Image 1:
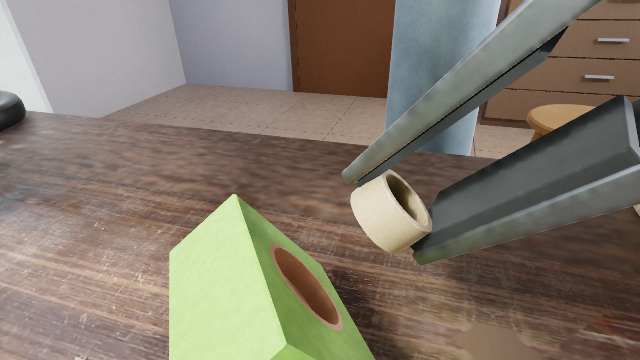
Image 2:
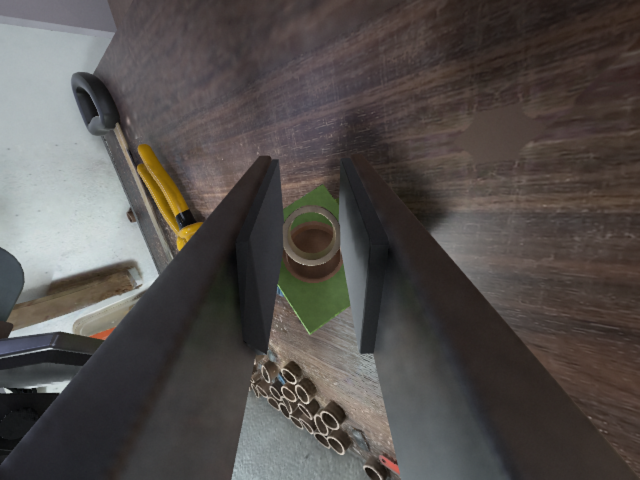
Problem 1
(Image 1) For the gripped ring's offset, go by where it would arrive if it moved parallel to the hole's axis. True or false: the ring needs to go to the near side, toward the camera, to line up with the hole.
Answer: True
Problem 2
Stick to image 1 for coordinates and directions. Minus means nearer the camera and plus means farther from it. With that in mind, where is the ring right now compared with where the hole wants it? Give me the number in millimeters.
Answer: +2 mm
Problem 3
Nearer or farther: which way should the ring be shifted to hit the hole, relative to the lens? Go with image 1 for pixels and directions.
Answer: Nearer
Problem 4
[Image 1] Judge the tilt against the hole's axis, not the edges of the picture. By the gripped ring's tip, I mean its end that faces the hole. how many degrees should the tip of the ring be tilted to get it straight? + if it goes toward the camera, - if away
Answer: +23°
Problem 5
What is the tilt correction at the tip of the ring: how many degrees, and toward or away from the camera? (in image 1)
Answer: 23° toward the camera
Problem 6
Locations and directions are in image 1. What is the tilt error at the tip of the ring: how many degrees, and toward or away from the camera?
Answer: 23° away from the camera
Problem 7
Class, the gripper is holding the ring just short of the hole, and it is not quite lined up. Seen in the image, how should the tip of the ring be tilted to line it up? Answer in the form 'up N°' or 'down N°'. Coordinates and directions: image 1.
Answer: down 5°
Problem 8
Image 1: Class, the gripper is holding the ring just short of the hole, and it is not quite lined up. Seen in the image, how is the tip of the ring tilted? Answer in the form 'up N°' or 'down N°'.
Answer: up 5°
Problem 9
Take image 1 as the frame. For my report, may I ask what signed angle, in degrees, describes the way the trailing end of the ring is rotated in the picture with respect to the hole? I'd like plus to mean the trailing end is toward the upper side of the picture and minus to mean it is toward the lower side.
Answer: -5°
